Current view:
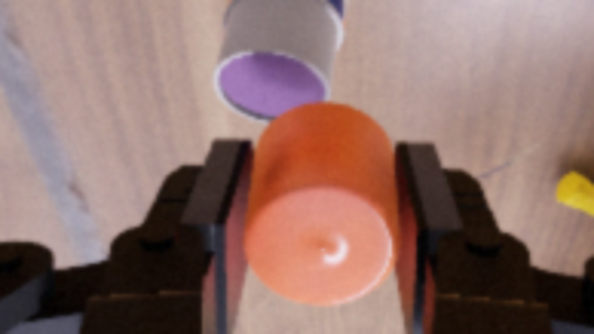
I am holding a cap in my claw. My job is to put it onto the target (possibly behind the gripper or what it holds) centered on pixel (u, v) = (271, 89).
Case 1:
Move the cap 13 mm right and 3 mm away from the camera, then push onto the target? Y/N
No. That move goes the wrong way. Swing the cap's rear end 2° left and 22° away from the camera, pivoting on its leading end. Move the cap 13 mm left and 3 mm away from the camera. Then slide it straight on.

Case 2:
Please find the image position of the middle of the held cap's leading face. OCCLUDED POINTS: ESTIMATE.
[324, 162]

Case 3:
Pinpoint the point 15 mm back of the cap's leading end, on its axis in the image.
[322, 211]

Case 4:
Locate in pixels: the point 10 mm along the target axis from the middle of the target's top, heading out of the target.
[263, 128]

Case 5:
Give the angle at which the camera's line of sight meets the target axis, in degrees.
52

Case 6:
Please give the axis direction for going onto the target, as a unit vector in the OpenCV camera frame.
[0.10, -0.71, 0.69]

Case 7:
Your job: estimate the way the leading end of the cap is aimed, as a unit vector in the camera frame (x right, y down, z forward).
[0.00, -0.41, 0.91]

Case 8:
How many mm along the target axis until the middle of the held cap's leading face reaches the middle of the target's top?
18 mm

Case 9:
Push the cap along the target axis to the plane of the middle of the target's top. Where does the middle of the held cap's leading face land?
[334, 89]
